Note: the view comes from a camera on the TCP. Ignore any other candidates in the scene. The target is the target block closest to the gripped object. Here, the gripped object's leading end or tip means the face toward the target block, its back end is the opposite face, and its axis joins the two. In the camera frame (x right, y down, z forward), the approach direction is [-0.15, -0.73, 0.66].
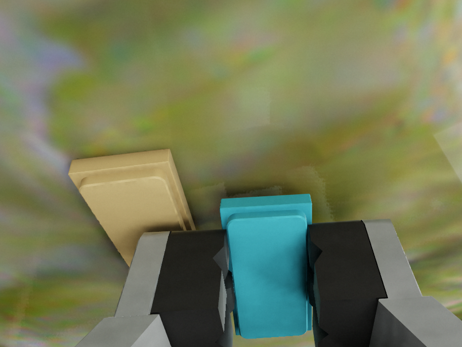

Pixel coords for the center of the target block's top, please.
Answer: (155,251)
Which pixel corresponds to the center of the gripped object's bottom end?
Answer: (269,263)
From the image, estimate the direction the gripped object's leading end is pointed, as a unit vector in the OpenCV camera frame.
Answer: [-0.05, -0.45, 0.89]
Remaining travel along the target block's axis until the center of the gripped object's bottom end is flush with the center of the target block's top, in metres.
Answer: 0.0066 m
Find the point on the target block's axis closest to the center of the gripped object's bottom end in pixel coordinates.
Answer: (153,282)
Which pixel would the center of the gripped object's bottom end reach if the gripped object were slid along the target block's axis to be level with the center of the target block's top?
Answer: (265,234)
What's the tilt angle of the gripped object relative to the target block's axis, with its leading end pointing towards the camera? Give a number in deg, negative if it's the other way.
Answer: -20
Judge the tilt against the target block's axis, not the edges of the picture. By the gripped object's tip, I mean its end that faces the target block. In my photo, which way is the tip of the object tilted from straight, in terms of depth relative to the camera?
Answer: Away from the camera
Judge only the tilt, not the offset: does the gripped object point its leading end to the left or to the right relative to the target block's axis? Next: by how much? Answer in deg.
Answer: right, 8°
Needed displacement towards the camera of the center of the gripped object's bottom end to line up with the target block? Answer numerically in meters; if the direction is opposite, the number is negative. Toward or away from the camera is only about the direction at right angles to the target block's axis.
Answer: -0.0031
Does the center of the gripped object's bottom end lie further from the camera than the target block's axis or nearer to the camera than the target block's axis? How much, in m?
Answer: nearer, 0.0031 m
